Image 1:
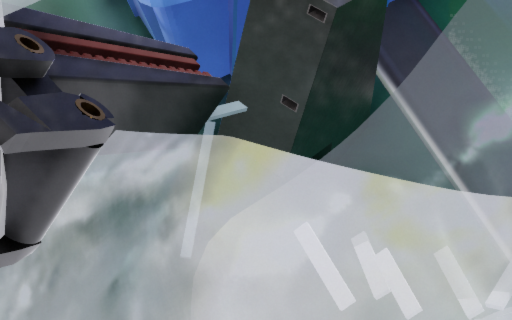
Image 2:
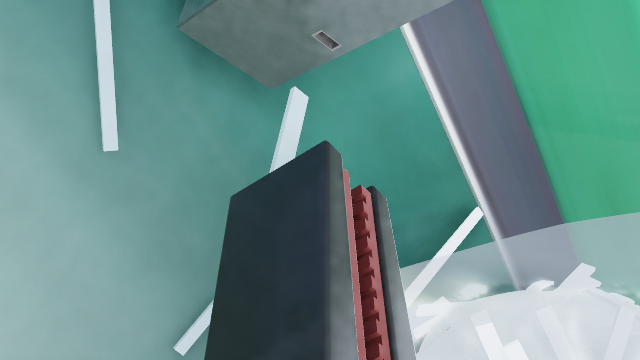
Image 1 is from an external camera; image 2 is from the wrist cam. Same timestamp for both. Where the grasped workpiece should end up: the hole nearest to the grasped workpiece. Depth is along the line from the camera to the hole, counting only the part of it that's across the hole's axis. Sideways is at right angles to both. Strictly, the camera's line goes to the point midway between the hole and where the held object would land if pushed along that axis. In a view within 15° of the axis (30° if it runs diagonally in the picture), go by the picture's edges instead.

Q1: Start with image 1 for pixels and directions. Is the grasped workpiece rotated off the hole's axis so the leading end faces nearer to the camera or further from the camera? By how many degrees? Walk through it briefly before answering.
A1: Leading end at (242, 105)
10 mm back along its center line: (223, 110)
If it were straight, that would be at (223, 116)
The difference has a component of 2.1 px nearer to the camera
At about 2.19 px/mm, that's 2.1 / 2.19 = 1.0 mm
Its tail end leans asin(1.0 / 10) = 6° that way, so its leading end points further from the camera
Answer: Further, 6 degrees

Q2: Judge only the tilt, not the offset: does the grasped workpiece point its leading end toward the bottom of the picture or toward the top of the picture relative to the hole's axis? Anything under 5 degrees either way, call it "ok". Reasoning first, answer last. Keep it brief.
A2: Leading end at (242, 105)
10 mm back along its center line: (223, 110)
If it were straight, that would be at (223, 116)
The difference has a component of 5.4 px toward the top of the picture
At about 3.13 px/mm, that's 5.4 / 3.13 = 1.7 mm
Its tail end leans asin(1.7 / 10) = 10° that way, so its leading end points toward the bottom of the picture
Answer: Down

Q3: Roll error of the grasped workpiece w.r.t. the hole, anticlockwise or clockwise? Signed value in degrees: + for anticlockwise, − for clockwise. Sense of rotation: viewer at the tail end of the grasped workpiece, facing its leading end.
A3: -1

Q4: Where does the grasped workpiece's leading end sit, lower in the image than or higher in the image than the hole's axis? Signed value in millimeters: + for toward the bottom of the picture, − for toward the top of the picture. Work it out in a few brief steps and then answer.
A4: Leading end at (242, 105), hole at (289, 103)
Gap along the axis ≈ 20.9 mm
Pushed straight in, it lands at (278, 85)
Its miss has a component of 21.5 px toward the top of the picture
Scale that way ≈ 2.86 px/mm
Offset = 21.5 / 2.86 = 7.5 mm
Answer: -7.5
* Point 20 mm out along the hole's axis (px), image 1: (255, 124)
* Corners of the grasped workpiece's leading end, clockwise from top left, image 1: (238, 100), (247, 107), (246, 111), (237, 104)
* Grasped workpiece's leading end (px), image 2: (299, 93)
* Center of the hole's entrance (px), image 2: (326, 40)
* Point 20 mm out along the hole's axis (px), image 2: (309, 108)
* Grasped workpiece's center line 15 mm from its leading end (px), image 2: (287, 144)
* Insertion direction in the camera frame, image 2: [0.21, -0.88, 0.42]
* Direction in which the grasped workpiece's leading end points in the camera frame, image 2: [0.16, -0.79, 0.59]
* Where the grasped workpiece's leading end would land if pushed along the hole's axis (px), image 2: (319, 20)
